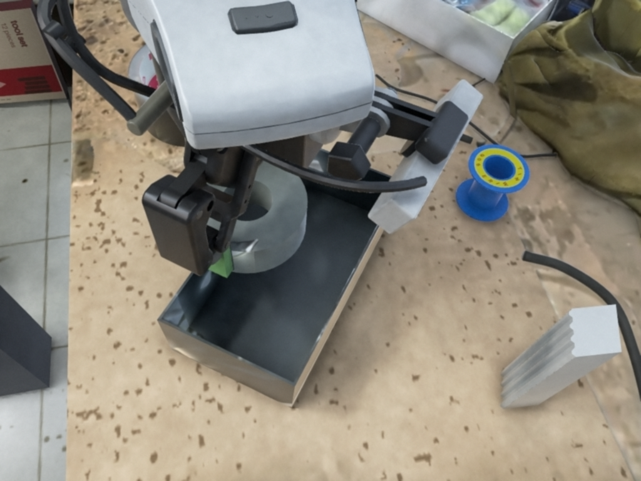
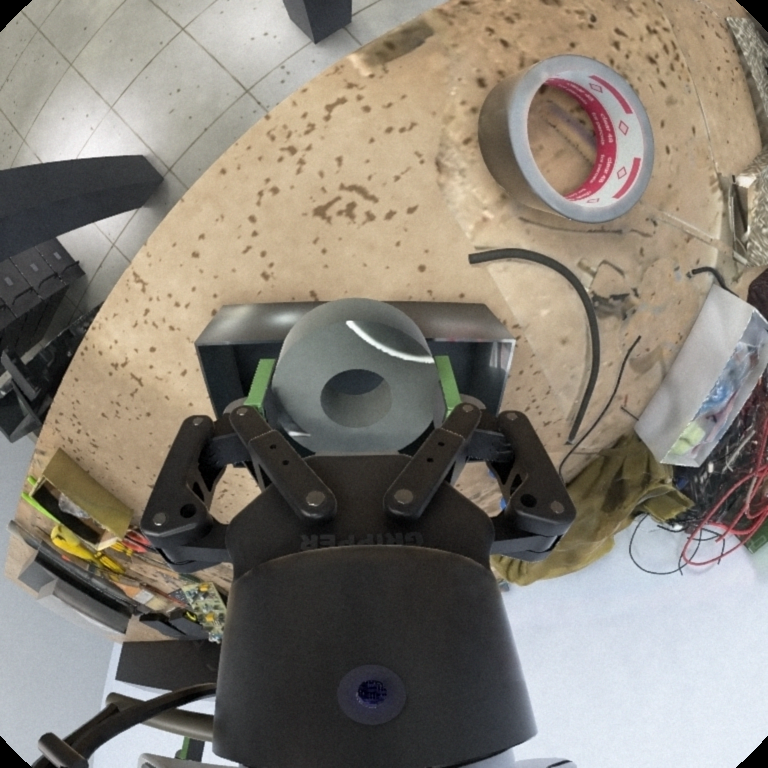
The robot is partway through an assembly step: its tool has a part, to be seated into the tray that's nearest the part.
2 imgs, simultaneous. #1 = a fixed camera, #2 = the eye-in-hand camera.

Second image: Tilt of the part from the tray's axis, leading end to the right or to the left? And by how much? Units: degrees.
0 degrees

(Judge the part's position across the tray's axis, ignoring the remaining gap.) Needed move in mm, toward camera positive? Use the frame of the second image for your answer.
-33.1 mm
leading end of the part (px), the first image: [249, 223]
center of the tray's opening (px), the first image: [291, 243]
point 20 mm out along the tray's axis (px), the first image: [292, 228]
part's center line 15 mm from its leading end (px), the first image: [248, 211]
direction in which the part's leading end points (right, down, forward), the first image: [-0.06, 0.53, 0.85]
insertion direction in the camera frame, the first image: [-0.06, 0.52, 0.85]
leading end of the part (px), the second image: [355, 368]
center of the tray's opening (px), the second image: [358, 411]
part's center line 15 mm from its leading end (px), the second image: [355, 384]
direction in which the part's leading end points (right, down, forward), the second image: [-0.09, -0.55, 0.83]
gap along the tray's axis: 5.2 mm
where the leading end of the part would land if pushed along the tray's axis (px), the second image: [354, 363]
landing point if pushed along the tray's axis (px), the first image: [249, 227]
